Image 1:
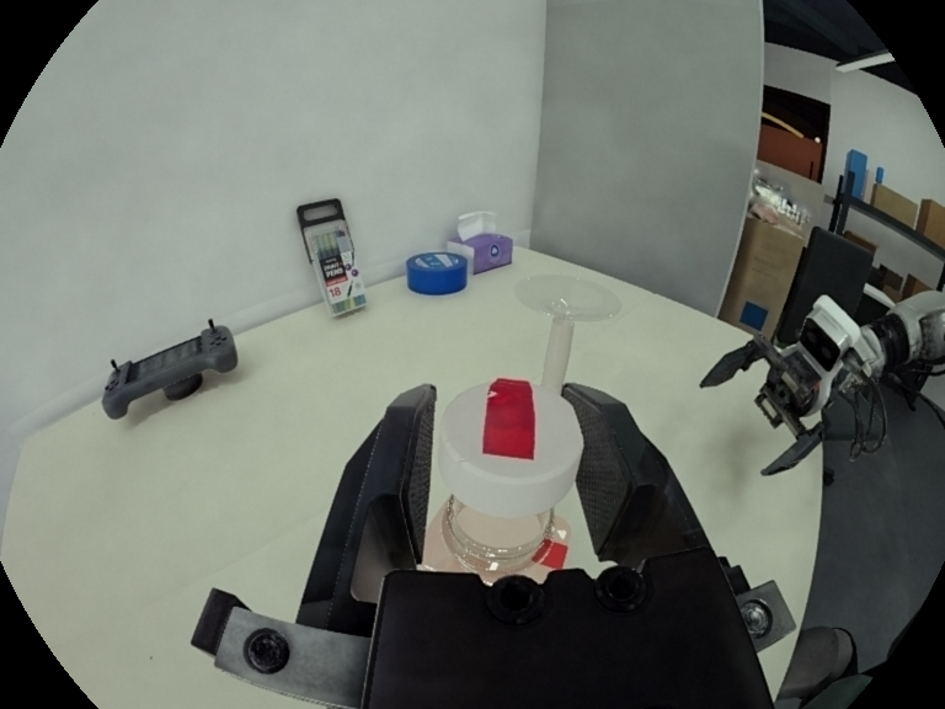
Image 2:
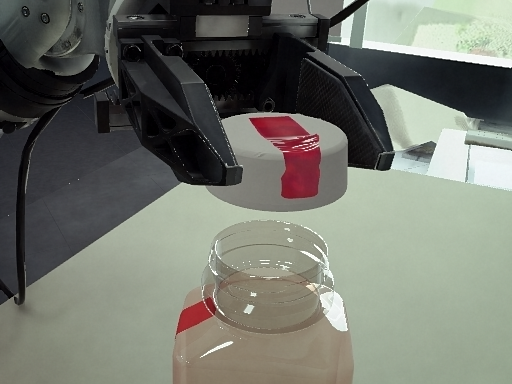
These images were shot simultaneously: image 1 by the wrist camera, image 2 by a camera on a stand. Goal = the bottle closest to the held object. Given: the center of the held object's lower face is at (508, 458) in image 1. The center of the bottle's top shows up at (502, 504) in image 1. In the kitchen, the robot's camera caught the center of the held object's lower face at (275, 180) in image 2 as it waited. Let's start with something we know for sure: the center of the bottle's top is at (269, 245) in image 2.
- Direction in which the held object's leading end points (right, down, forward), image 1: [-0.02, 0.83, 0.56]
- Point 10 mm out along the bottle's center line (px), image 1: (505, 486)
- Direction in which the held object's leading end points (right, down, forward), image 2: [-0.03, 0.91, 0.41]
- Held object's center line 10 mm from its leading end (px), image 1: (512, 434)
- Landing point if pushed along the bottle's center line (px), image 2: (271, 248)
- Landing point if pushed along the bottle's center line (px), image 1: (502, 499)
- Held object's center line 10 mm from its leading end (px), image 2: (276, 147)
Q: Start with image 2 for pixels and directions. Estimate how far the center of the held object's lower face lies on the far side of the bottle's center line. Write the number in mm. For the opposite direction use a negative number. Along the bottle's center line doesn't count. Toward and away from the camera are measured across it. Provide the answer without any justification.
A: -1.6
